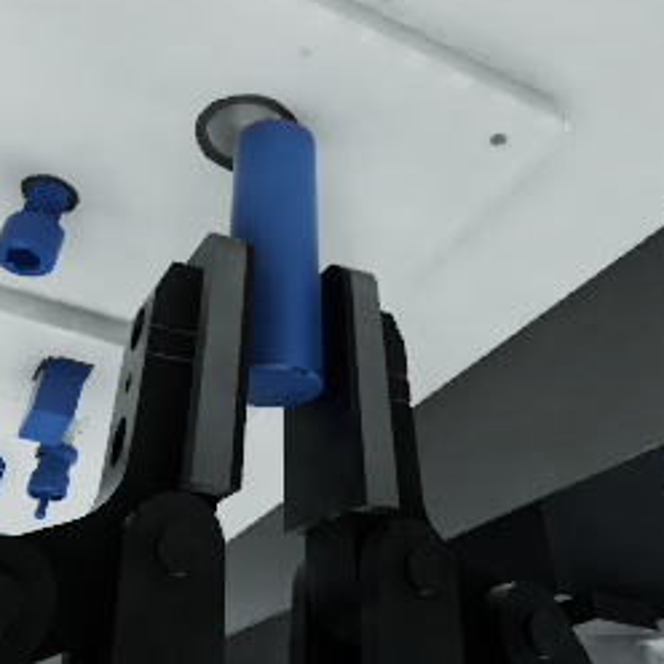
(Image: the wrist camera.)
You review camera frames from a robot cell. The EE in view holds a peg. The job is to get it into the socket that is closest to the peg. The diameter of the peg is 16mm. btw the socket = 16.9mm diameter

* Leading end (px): (275, 144)
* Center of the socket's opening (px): (248, 136)
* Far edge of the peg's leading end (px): (272, 169)
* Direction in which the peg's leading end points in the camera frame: [0.00, -0.76, 0.65]
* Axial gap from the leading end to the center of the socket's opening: 3.8 mm
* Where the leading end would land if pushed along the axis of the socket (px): (276, 131)

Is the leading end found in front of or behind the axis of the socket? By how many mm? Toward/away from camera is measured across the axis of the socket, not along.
2.0 mm in front

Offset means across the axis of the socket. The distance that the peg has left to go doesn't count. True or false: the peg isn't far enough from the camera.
True

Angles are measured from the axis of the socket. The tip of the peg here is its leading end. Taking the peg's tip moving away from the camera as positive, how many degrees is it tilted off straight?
-5°

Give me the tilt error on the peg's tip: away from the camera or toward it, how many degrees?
Toward the camera, 5°

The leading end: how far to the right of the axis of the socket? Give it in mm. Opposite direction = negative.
5.7

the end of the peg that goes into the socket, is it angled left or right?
left

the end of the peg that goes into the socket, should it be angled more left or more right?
right
